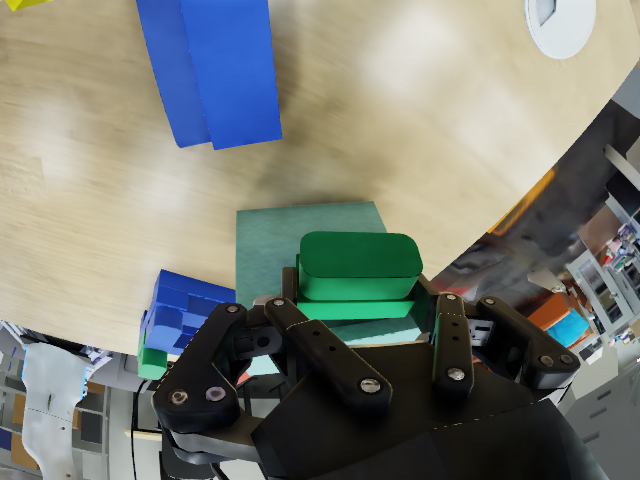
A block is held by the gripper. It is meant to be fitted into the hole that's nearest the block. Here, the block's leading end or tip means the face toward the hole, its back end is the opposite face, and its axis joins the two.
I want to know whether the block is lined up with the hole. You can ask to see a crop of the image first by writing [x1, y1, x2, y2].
[250, 160, 450, 360]
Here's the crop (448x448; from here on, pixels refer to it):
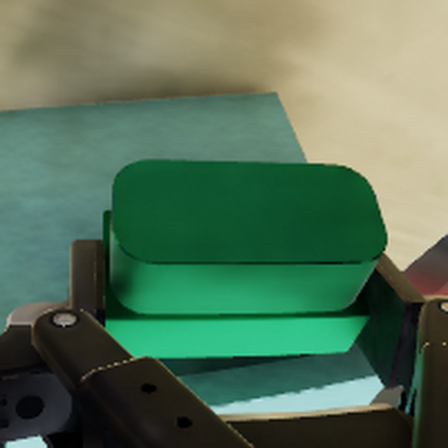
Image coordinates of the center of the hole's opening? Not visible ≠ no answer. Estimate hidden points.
(212, 313)
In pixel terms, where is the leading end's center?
(223, 302)
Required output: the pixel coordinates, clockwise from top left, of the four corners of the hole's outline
(83, 274), (305, 249), (341, 349), (99, 386)
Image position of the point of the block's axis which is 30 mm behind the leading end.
(245, 235)
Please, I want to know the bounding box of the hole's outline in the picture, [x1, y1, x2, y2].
[83, 249, 341, 386]
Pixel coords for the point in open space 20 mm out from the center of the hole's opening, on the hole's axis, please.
(223, 273)
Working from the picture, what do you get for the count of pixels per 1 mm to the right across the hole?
3.6
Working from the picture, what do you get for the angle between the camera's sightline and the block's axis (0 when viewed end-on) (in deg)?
32°
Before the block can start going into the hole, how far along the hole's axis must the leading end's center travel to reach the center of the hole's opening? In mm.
10.2 mm
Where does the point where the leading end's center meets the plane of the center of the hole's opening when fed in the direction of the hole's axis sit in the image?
(218, 322)
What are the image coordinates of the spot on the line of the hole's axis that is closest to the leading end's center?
(217, 294)
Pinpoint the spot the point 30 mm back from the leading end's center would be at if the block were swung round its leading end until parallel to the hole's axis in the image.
(243, 233)
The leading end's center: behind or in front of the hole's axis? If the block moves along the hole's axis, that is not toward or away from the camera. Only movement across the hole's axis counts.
in front
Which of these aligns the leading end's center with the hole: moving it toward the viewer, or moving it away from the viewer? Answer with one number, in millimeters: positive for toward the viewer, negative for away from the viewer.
-2.1
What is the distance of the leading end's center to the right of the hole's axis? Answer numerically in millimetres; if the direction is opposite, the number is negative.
2.2
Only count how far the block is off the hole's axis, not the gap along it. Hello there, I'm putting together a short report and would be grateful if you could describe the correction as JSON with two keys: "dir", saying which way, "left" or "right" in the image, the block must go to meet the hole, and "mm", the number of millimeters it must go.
{"dir": "left", "mm": 2.2}
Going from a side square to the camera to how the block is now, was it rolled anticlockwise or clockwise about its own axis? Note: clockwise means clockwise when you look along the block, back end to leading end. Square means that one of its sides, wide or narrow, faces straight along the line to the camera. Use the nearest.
anticlockwise
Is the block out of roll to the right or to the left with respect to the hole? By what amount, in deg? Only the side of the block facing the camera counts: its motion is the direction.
left, 8°
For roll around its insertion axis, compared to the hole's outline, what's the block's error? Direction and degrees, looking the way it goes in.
Clockwise 8°
